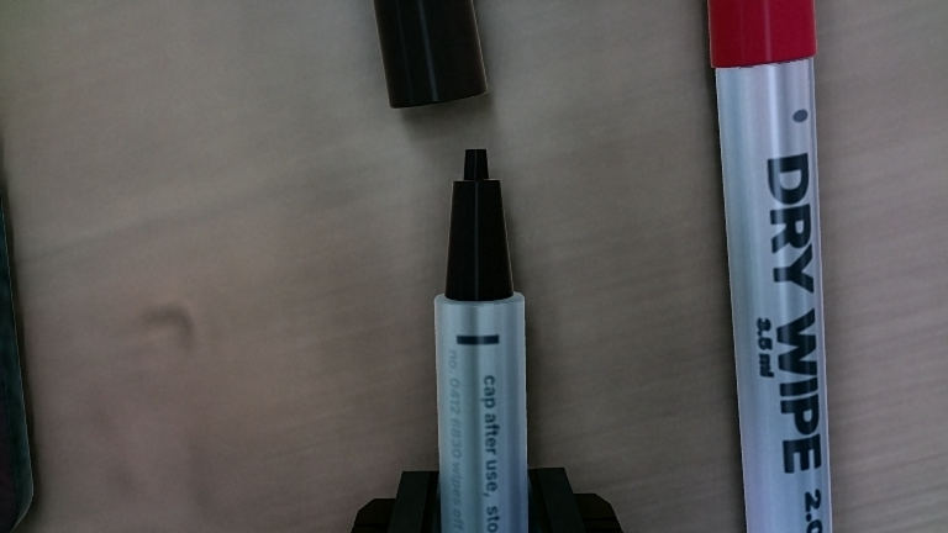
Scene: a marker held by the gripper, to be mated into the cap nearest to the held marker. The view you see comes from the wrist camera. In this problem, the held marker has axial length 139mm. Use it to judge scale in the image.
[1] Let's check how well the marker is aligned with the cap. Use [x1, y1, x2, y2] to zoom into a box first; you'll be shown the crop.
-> [300, 20, 590, 310]
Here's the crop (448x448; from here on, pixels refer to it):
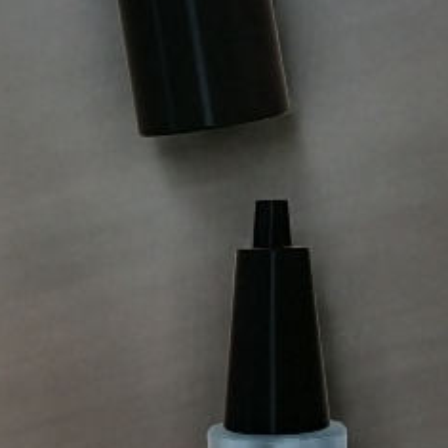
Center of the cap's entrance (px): [214, 124]
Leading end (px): [271, 200]
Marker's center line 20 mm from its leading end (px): [275, 383]
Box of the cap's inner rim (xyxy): [149, 113, 280, 135]
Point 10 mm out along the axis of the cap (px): [230, 215]
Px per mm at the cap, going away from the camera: 0.5
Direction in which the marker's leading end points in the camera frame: [-0.02, -0.99, -0.13]
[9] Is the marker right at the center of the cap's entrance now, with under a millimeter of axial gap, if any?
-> No
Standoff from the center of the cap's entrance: 8.8 mm
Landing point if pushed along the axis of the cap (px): [258, 118]
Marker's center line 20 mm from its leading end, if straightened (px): [299, 377]
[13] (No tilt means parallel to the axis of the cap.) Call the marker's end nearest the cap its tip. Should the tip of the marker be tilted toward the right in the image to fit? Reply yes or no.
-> no
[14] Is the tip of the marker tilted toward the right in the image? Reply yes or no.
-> yes
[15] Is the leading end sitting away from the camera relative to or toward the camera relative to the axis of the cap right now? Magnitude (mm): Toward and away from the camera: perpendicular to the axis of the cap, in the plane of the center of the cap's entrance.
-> Can't tell exactly from this view: probably between 13.0 mm toward and 2.0 mm away. I'd look again from closer, or from another side.
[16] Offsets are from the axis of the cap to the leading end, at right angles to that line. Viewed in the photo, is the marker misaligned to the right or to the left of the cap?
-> Right
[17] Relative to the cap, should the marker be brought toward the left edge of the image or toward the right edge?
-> It should be brought toward the left edge.
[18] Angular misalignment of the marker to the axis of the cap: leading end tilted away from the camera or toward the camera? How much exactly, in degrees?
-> Away, 7°
